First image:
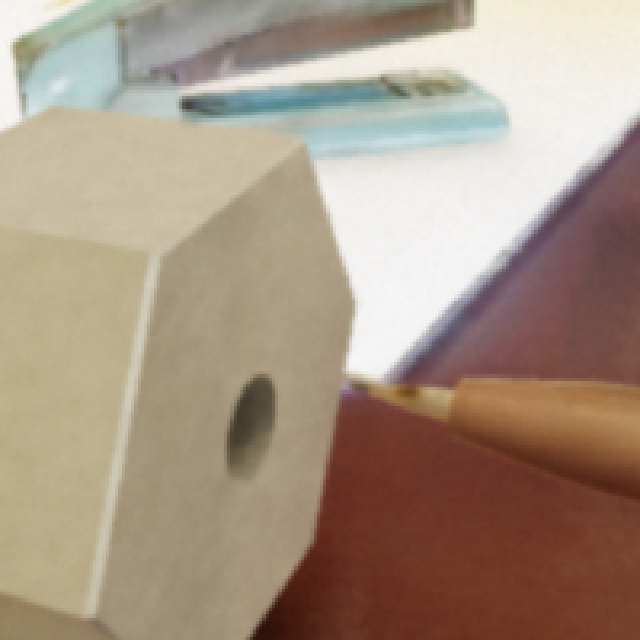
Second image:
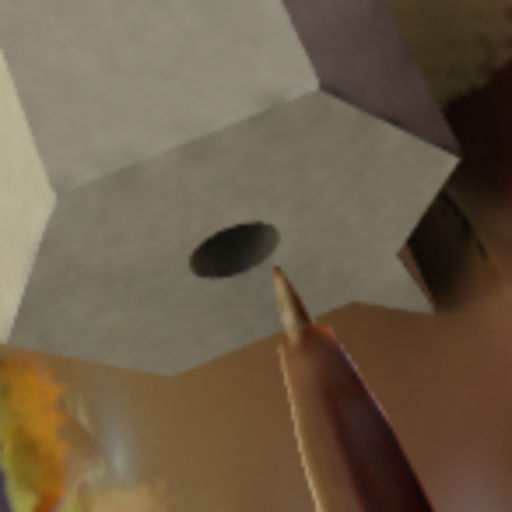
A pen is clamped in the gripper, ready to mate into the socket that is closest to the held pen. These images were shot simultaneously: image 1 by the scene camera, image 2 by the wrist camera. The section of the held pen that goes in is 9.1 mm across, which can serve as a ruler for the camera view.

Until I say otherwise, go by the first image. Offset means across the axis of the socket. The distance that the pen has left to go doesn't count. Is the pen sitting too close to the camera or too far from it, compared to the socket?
Too far
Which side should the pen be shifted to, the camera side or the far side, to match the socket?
The camera side, 6 mm.
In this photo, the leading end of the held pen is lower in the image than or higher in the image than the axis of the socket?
higher
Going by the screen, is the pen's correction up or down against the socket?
The correction is down on the screen.
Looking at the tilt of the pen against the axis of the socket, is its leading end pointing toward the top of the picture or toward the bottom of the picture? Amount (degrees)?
0 deg
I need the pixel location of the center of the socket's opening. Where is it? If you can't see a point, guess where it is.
(252, 429)
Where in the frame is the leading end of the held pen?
(369, 389)
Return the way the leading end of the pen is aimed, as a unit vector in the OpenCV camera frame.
[-0.91, -0.18, 0.38]
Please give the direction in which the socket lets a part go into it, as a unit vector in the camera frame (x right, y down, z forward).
[-0.91, -0.18, 0.37]
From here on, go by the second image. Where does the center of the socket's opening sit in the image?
(235, 251)
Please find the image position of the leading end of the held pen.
(276, 268)
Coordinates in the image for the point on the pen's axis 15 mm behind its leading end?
(329, 398)
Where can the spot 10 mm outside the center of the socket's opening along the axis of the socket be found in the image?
(267, 329)
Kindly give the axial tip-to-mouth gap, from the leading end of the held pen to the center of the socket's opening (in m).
0.008
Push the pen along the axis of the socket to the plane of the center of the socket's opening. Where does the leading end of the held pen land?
(248, 204)
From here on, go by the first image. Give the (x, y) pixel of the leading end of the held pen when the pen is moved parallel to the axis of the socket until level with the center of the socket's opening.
(290, 373)
